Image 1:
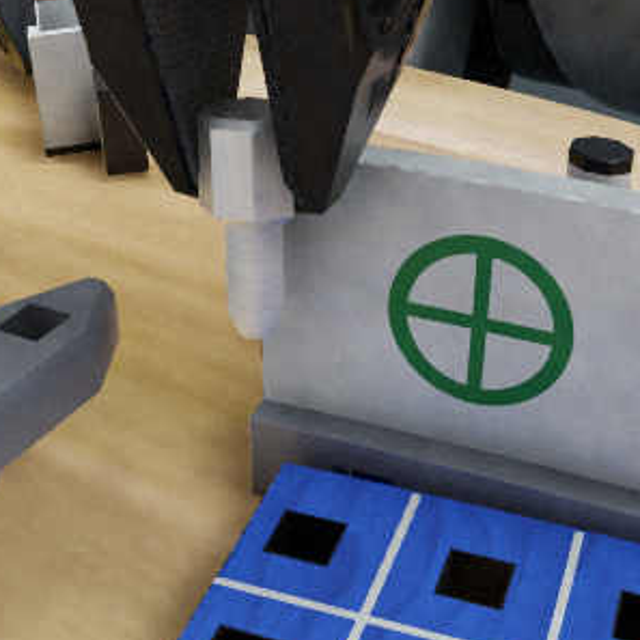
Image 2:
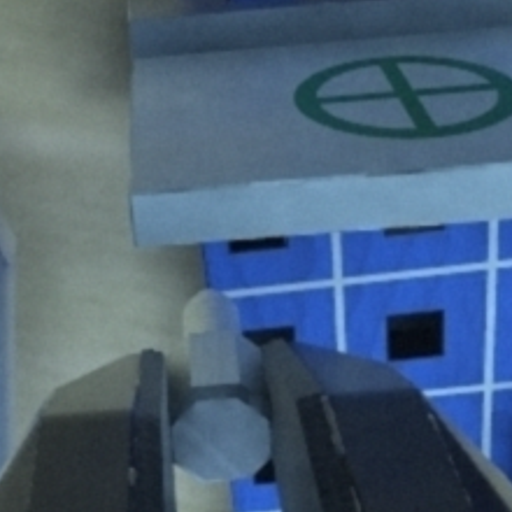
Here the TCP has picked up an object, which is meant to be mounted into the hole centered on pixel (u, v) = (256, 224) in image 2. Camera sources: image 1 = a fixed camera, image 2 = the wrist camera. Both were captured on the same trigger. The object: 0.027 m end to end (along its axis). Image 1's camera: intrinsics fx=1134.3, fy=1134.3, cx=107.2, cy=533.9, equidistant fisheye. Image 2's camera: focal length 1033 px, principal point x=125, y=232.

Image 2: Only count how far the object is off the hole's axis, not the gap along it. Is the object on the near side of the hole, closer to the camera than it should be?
Yes
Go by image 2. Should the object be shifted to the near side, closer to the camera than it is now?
No
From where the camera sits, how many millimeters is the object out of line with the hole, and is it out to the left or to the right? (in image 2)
7 mm, to the left
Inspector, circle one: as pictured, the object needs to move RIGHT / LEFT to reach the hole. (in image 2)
Right
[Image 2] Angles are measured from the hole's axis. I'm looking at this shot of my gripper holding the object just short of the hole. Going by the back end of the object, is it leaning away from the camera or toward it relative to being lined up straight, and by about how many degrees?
Toward the camera, 5°
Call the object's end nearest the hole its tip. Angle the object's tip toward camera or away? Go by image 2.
toward
